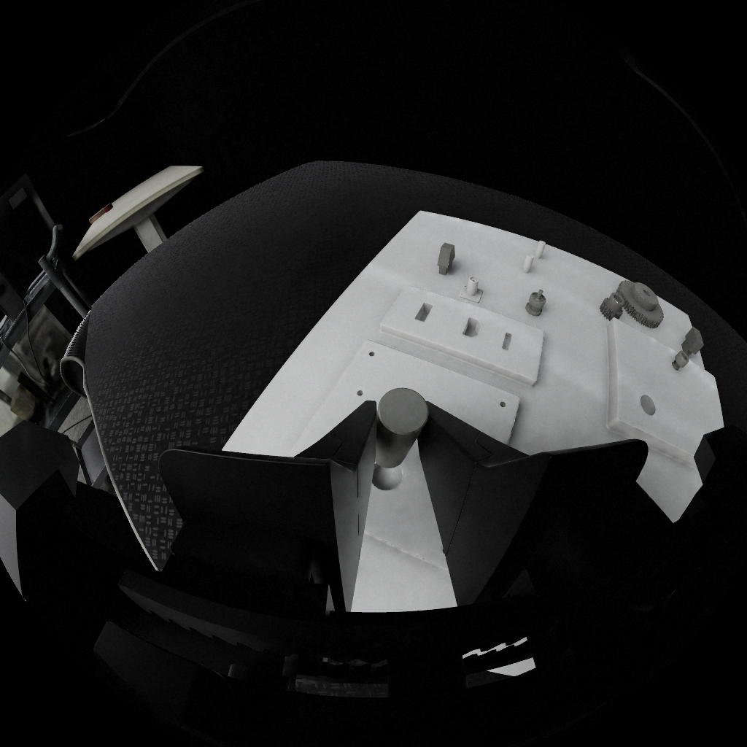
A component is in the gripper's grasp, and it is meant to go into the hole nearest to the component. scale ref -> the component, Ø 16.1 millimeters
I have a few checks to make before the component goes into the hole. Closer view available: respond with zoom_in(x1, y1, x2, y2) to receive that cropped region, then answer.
zoom_in(300, 380, 440, 520)
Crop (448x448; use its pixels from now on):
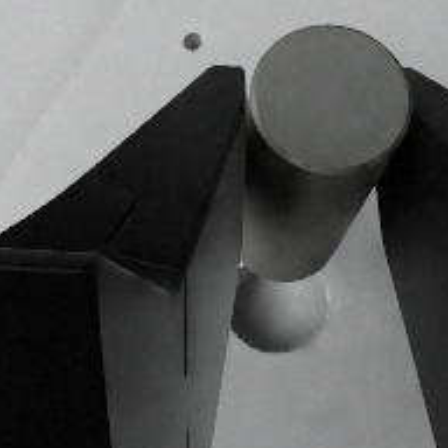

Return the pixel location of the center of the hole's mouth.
(277, 302)

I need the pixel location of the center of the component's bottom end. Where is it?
(283, 229)

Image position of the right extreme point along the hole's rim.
(329, 300)

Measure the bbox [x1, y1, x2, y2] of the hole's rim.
[225, 253, 329, 352]

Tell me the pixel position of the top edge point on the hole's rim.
(276, 253)

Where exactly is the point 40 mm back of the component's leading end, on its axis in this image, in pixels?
(319, 130)

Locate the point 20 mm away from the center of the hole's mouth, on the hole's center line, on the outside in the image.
(270, 271)

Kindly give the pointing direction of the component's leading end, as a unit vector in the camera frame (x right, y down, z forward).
[-0.05, 0.51, 0.86]

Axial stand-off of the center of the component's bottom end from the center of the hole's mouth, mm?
Hard to tell when looking along the axis: probably 12 to 28 mm. A look from the side would help.

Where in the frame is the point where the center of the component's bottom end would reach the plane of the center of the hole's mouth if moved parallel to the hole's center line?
(289, 267)

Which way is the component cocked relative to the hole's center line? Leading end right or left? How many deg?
Left, 8°

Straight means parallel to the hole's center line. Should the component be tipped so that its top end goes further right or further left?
left

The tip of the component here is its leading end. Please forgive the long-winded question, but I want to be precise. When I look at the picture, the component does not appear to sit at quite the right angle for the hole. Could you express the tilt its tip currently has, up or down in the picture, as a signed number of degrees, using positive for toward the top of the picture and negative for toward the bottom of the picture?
+3°

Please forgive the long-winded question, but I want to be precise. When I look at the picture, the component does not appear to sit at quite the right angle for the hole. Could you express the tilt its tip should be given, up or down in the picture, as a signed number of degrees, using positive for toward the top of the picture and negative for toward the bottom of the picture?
-3°

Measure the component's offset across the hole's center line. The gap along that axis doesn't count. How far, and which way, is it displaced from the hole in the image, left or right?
2.1 mm right

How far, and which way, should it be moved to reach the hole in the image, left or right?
2.1 mm left

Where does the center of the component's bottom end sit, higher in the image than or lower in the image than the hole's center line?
Higher

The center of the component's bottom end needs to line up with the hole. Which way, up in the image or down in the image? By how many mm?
Down, 6.0 mm
